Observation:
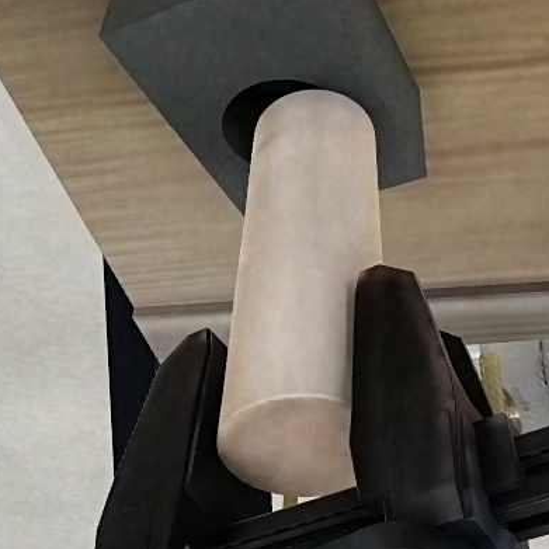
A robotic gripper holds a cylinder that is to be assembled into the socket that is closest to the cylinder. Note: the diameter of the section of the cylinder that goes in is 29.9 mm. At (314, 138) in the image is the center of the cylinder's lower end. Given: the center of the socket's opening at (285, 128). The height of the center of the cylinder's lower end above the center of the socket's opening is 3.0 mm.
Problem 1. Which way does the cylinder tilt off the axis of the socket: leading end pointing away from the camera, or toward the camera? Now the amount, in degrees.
Away, 8°
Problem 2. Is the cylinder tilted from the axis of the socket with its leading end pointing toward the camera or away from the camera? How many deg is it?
Away, 8°
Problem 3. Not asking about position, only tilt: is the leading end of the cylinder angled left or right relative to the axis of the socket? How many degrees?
Right, 1°
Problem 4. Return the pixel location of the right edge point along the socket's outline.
(350, 131)
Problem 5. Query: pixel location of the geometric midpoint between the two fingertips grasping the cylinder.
(310, 332)
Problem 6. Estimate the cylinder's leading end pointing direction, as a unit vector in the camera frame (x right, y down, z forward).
[0.02, -0.64, 0.77]
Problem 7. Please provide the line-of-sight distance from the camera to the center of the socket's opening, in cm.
21.1 cm
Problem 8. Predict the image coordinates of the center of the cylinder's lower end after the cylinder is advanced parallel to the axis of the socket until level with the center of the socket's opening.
(315, 129)
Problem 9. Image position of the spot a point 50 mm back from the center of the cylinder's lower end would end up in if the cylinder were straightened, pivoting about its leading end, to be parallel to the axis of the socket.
(308, 307)
